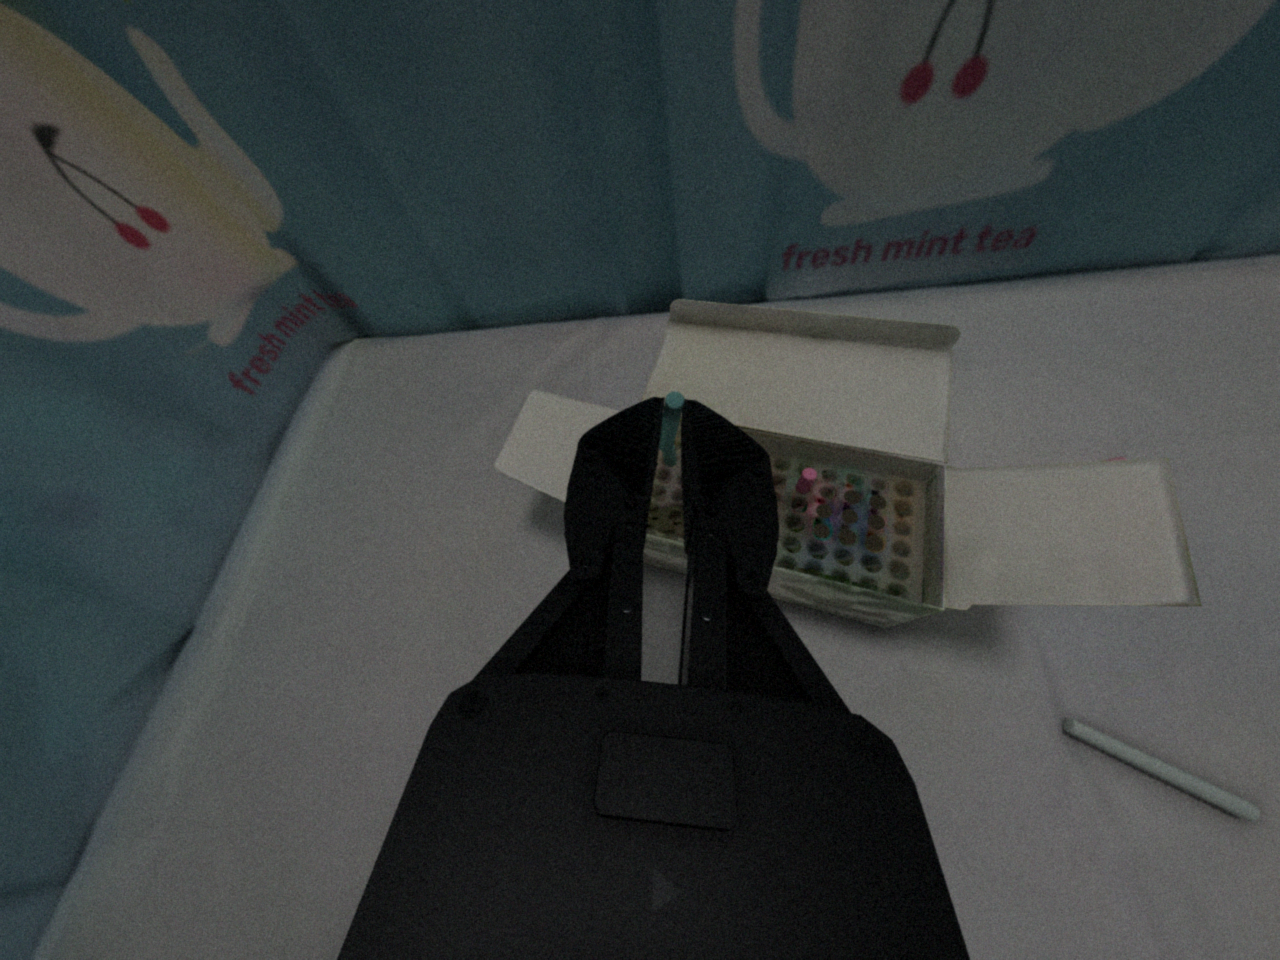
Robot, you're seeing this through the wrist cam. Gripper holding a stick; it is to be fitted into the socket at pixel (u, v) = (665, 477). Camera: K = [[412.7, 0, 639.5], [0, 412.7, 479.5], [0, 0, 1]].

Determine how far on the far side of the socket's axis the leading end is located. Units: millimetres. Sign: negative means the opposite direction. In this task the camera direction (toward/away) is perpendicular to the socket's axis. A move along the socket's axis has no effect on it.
6.8
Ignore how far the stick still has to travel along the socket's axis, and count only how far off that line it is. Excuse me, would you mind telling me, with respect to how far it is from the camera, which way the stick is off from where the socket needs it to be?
Too far from the camera
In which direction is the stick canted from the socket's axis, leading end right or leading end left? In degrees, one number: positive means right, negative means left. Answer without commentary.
-5
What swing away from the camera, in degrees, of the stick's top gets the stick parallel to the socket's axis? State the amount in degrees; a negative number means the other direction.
16
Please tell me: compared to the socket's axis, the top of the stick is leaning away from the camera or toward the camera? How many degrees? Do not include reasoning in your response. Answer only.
toward, 16°
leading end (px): x=665, y=445
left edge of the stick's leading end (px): x=658, y=446
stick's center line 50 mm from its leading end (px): x=671, y=416
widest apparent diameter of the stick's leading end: 15 px
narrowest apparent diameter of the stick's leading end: 14 px
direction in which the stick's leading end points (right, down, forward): [0.01, 0.18, 0.98]
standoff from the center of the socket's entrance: 27.6 mm
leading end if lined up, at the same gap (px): x=661, y=456
